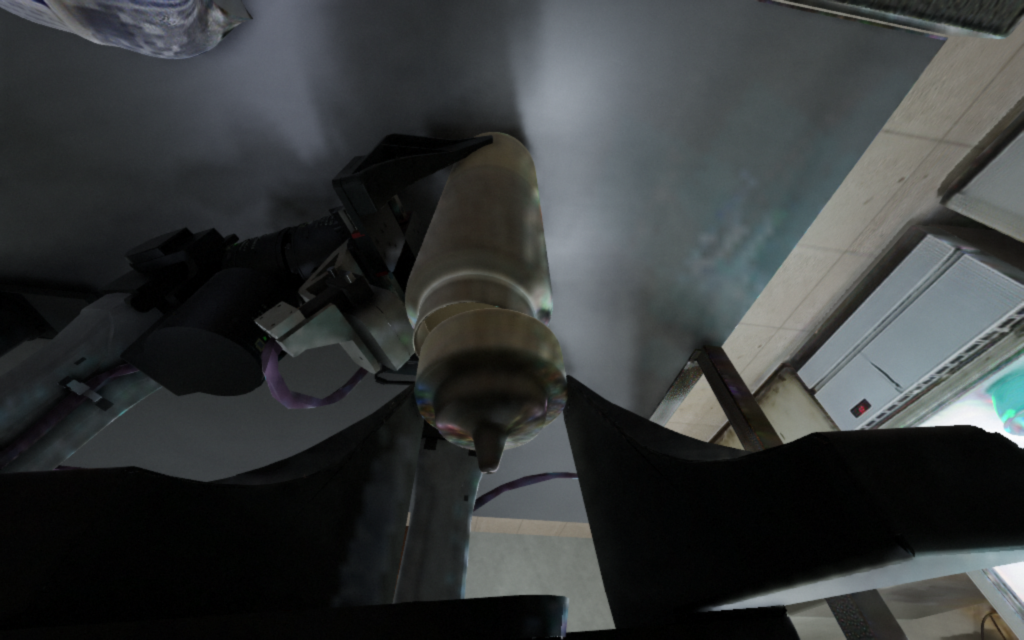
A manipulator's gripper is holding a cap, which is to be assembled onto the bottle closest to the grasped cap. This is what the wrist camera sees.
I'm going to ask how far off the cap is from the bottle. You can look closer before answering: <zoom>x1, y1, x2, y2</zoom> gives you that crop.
<zoom>400, 280, 650, 530</zoom>
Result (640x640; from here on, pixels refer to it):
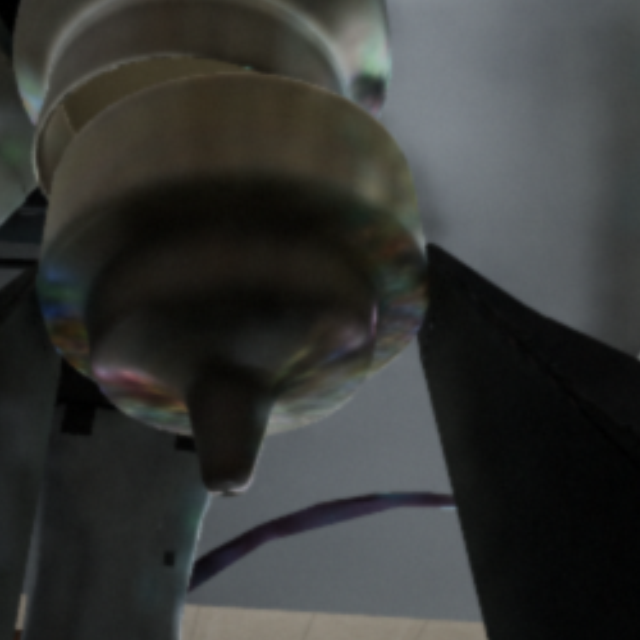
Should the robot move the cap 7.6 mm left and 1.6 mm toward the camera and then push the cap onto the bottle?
Not yet. Swing the cap's tail end 3.2 deg left, pivoting on its leading end. Then make that move, and guide it straight on.
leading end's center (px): [234, 207]
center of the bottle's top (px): [191, 177]
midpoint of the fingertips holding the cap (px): [234, 244]
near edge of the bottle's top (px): [200, 51]
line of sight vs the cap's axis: 48.1 deg
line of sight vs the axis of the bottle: 45.8 deg
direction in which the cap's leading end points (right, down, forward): [-0.05, -0.66, 0.75]
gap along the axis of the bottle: 4.7 mm
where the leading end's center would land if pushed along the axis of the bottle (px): [236, 187]
